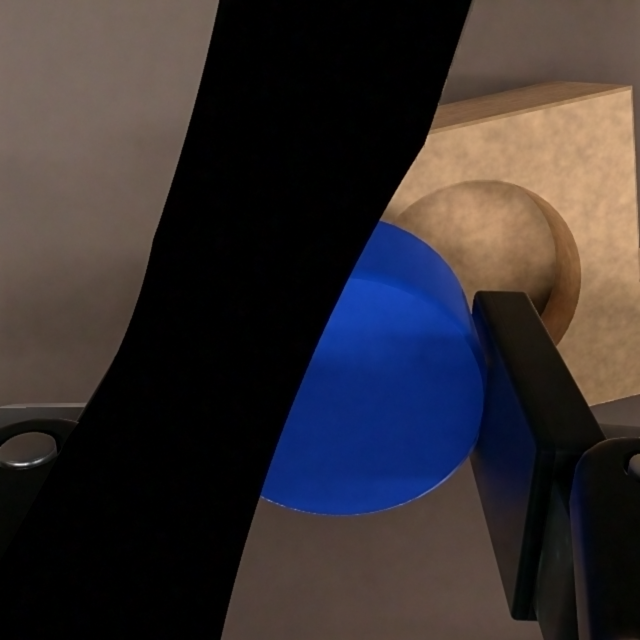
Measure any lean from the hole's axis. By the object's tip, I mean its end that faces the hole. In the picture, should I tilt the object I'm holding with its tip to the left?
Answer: Yes
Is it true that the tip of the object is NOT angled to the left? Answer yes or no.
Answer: yes
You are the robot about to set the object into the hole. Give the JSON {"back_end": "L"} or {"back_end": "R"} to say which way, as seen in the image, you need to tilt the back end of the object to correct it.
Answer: {"back_end": "R"}
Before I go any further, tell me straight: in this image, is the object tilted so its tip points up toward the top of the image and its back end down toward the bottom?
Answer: Yes
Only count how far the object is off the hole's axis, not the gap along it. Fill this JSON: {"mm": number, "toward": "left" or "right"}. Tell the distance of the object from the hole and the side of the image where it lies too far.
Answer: {"mm": 26.0, "toward": "left"}
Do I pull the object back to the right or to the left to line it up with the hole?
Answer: right
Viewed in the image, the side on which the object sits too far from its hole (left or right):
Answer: Left
